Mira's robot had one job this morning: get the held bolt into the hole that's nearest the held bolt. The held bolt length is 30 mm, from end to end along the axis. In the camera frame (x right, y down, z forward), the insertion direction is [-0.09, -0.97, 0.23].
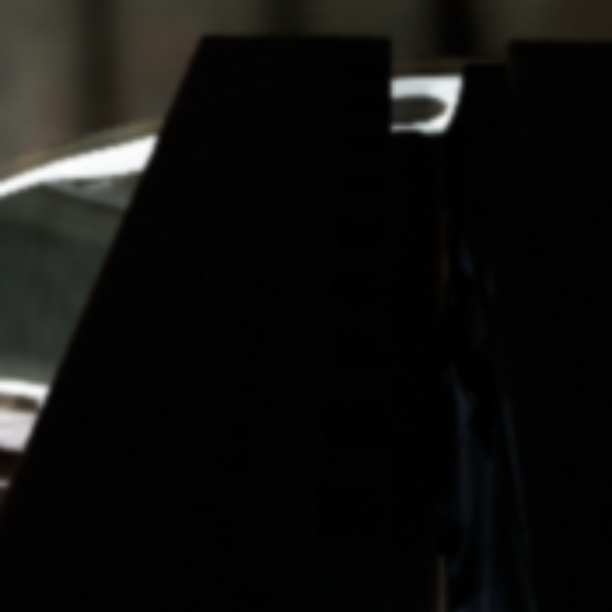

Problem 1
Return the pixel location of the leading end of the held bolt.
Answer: (407, 137)
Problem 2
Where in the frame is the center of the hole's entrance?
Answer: (408, 110)
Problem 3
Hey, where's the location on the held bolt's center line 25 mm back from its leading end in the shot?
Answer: (404, 591)
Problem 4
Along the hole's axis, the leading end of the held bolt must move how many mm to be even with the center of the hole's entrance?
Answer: 2.9 mm
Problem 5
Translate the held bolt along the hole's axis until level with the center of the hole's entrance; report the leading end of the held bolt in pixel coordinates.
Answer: (403, 89)
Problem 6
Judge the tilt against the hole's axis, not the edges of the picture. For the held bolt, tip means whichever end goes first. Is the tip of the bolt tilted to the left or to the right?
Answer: The tip is tilted to the right.
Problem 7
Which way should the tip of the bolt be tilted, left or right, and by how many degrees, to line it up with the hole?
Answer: Left, 5 degrees
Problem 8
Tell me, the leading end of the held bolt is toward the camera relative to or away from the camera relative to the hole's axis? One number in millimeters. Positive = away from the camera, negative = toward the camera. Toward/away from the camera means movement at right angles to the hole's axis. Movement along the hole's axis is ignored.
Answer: -3.3
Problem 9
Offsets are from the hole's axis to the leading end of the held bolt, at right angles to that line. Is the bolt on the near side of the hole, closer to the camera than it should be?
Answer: Yes
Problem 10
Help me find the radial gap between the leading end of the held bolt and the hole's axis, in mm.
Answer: 3.3 mm
